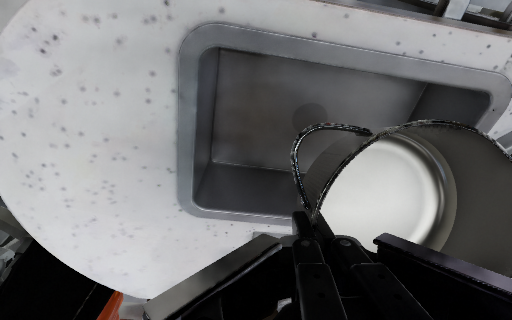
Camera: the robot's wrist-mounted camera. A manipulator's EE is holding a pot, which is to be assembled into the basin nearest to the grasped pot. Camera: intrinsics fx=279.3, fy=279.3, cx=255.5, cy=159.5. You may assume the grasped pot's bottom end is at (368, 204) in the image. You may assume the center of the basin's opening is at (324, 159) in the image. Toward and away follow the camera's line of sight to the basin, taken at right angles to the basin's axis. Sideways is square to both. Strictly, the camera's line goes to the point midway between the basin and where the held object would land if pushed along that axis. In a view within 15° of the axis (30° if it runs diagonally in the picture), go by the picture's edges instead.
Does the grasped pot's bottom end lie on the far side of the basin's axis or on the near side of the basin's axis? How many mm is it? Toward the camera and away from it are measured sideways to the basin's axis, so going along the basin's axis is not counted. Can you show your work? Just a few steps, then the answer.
Leading end at (368, 204), basin at (324, 159)
Gap along the axis ≈ 46.1 mm
Pushed straight in, it lands at (351, 167)
Its miss has a component of 16.8 px to the far side
Scale that way ≈ 0.86 px/mm
Offset = 16.8 / 0.86 = 19.5 mm
Answer: Far side, 19.5 mm

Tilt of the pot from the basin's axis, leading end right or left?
Left

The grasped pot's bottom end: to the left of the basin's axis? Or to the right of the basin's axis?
Right

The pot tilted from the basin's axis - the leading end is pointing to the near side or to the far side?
Far side

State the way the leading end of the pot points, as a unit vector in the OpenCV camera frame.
[-0.10, -0.14, 0.99]

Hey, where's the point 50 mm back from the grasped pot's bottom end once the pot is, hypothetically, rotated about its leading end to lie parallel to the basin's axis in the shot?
(396, 262)

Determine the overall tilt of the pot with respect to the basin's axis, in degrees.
29°
